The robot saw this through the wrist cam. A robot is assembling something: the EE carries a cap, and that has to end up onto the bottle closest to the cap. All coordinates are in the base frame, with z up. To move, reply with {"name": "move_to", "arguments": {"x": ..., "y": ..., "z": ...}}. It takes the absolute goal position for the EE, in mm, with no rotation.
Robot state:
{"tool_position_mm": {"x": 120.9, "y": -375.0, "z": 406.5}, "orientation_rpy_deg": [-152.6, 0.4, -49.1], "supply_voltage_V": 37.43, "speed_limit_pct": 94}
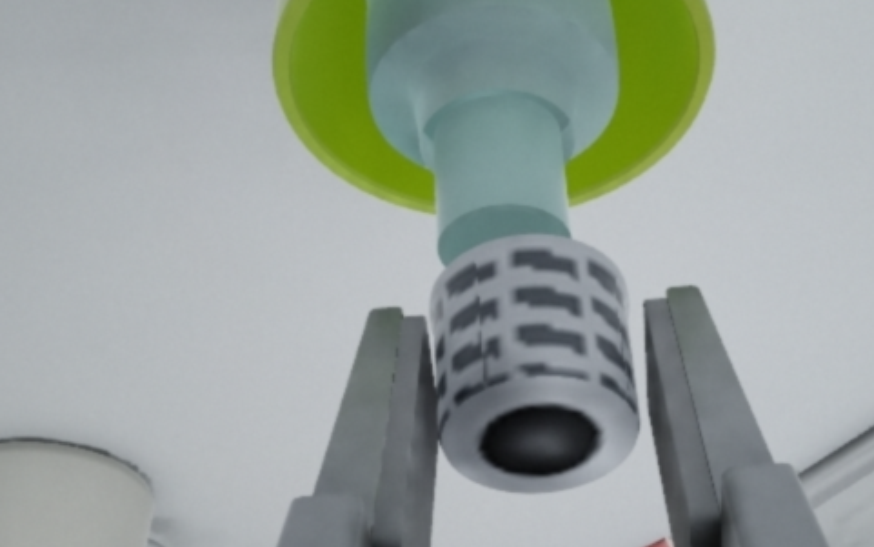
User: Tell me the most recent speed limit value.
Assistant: 94%
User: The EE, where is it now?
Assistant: {"x": 120.9, "y": -375.0, "z": 406.5}
